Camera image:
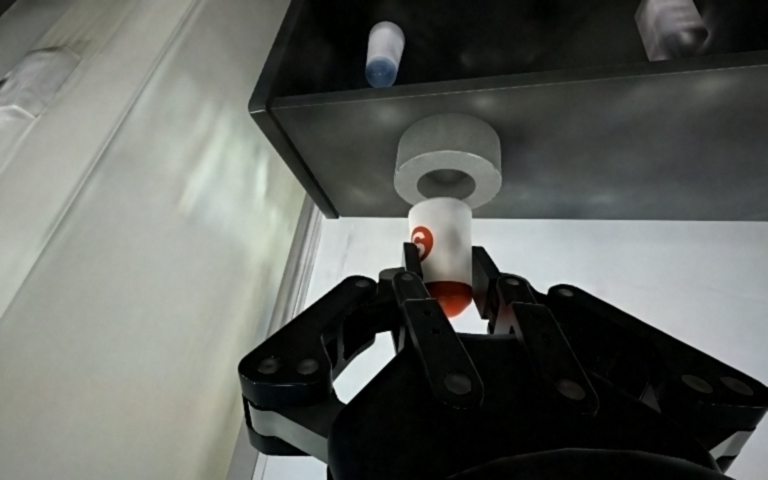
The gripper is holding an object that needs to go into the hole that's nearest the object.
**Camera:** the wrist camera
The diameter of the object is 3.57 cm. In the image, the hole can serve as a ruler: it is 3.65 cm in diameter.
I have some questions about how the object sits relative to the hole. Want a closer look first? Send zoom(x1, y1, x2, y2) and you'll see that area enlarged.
zoom(280, 70, 550, 340)
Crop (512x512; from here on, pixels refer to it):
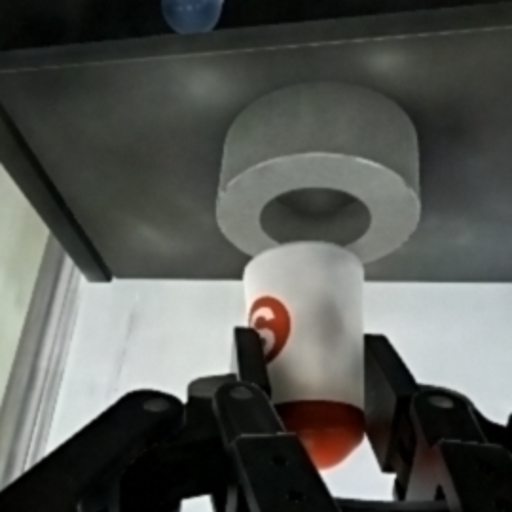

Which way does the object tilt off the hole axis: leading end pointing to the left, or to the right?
left

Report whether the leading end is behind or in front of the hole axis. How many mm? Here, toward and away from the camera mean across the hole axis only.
in front, 8.4 mm

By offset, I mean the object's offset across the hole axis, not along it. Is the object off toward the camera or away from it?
toward

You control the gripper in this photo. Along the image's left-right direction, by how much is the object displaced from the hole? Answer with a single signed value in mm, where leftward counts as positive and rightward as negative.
+3.0 mm

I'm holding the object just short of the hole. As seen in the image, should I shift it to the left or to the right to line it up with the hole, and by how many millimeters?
To the right, 3.0 mm
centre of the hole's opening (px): (314, 221)
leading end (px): (302, 270)
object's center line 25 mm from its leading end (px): (305, 345)
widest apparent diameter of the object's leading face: 118 px
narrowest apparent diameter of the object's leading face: 59 px
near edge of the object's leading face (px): (303, 238)
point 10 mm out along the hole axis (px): (313, 247)
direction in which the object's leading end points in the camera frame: [0.03, -0.90, 0.43]
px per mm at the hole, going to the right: 3.1
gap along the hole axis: 23.7 mm
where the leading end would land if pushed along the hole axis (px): (305, 206)
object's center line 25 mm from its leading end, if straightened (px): (297, 345)
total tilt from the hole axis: 5°
